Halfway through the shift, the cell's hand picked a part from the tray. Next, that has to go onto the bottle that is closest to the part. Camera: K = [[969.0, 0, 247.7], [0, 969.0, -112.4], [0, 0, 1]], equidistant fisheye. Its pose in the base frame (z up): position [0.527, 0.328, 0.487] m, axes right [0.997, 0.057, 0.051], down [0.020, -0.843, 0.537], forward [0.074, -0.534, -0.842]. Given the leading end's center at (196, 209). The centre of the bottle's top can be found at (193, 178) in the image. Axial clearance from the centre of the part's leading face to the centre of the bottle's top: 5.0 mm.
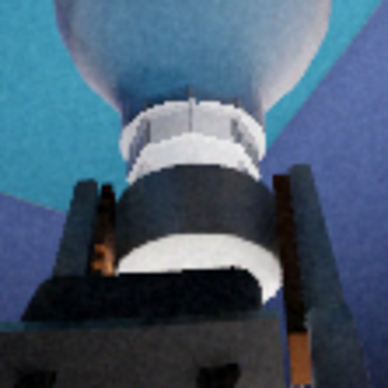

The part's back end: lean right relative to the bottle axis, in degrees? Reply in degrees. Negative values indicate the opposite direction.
0

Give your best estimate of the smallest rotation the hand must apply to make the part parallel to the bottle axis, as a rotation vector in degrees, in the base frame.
[-2, 0, 0]

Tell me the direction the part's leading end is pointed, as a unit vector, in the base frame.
[0.00, 0.03, -1.00]

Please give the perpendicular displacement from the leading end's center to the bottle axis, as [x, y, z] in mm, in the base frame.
[-0.6, 3.4, 0.0]

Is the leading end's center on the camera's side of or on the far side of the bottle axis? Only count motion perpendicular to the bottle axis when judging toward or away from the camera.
Far side

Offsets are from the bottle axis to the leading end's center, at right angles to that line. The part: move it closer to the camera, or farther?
Closer

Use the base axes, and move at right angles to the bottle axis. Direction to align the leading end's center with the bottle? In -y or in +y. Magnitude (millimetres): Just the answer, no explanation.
+y, 3 mm

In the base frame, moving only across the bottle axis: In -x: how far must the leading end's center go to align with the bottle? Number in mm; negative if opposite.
+1
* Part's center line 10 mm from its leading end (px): (197, 254)
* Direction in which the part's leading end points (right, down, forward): [-0.05, -0.56, 0.82]
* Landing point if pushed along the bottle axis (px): (196, 189)
